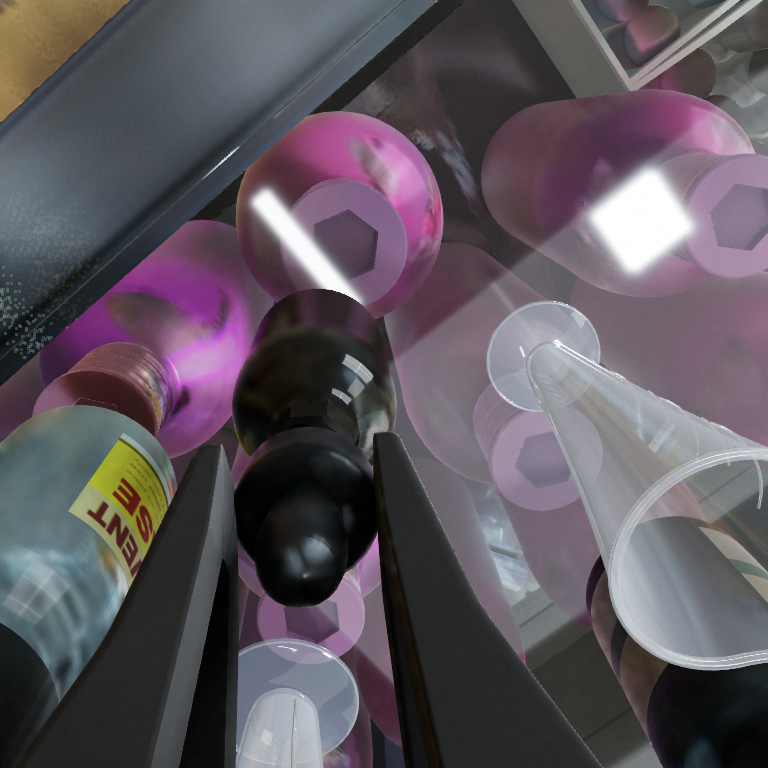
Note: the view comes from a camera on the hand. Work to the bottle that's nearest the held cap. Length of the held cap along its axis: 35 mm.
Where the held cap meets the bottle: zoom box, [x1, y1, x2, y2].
[140, 320, 550, 730]
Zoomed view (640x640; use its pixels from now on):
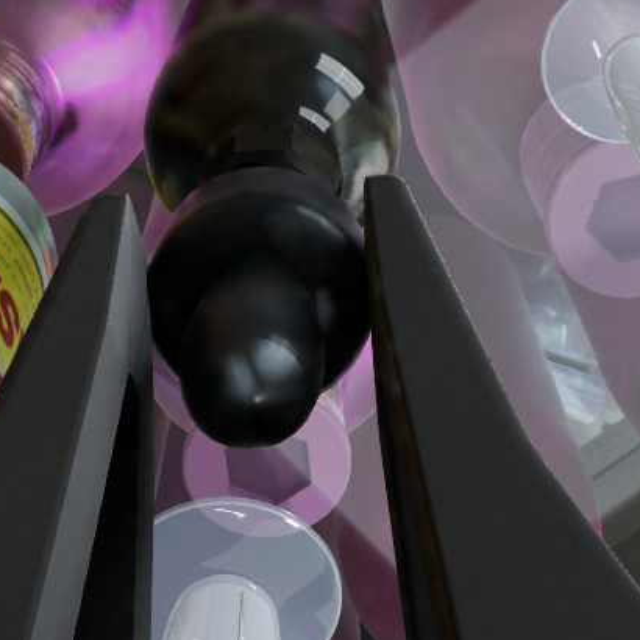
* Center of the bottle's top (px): [267, 213]
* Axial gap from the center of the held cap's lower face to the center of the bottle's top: 18.3 mm
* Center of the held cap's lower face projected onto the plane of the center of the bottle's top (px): [268, 200]
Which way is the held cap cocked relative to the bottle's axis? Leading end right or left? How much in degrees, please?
Right, 1 deg
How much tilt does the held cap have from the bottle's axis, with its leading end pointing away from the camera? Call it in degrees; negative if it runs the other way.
9
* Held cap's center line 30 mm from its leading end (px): [250, 377]
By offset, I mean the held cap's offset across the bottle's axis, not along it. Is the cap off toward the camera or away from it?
toward
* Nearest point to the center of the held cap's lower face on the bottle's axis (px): [262, 282]
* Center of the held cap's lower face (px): [263, 268]
